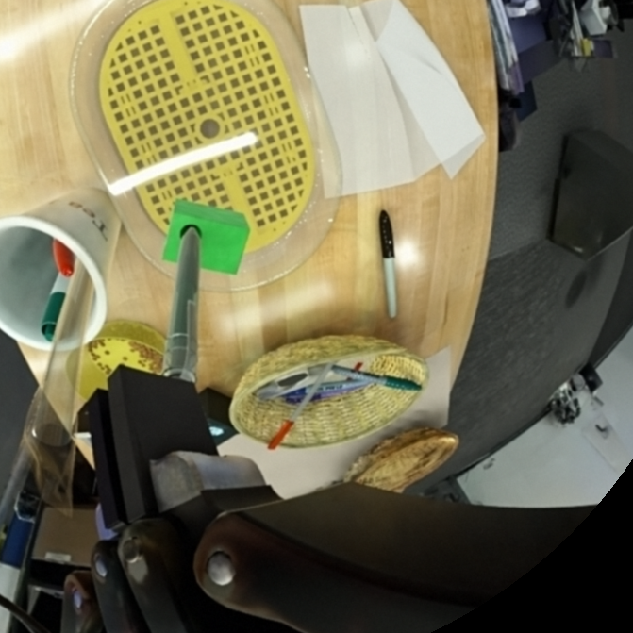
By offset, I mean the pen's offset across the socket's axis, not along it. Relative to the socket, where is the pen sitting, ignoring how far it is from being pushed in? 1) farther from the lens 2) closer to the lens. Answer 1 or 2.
2
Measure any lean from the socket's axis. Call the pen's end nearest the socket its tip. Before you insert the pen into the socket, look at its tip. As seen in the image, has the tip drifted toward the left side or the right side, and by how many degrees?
The right side, 2 degrees
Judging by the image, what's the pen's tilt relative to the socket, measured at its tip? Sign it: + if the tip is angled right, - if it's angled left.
2°
